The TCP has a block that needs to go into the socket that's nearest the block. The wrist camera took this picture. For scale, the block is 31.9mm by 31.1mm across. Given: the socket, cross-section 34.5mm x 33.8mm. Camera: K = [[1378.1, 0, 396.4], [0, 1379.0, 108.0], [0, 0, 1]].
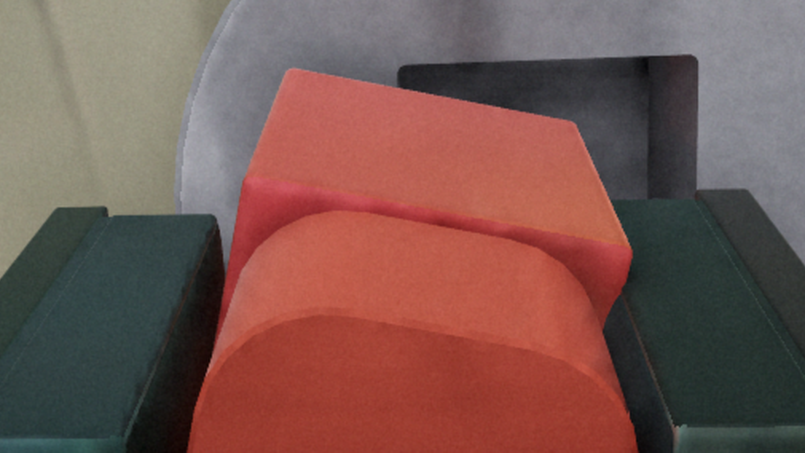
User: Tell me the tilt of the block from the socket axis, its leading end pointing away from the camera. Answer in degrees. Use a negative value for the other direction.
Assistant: 0
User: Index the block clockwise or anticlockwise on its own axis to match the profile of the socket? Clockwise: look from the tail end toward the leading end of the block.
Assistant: Anticlockwise
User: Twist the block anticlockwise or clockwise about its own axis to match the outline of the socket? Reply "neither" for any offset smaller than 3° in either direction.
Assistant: Anticlockwise
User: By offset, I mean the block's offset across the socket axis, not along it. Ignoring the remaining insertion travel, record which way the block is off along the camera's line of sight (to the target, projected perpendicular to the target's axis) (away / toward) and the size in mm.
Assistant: Toward, 3.4 mm
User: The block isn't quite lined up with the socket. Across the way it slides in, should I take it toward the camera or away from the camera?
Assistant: away
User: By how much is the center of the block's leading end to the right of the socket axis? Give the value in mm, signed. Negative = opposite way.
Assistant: -16.4
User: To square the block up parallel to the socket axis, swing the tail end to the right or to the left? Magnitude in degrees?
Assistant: Right, 1°
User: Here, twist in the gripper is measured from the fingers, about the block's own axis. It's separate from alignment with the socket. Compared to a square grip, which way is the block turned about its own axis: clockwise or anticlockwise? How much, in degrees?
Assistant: Clockwise, 12°
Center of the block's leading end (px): (403, 236)
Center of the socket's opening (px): (549, 206)
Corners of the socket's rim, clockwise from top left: (396, 65), (698, 54), (694, 341), (407, 351)
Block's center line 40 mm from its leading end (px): (401, 404)
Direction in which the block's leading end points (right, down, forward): [0.01, -0.24, 0.97]
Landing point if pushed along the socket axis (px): (403, 204)
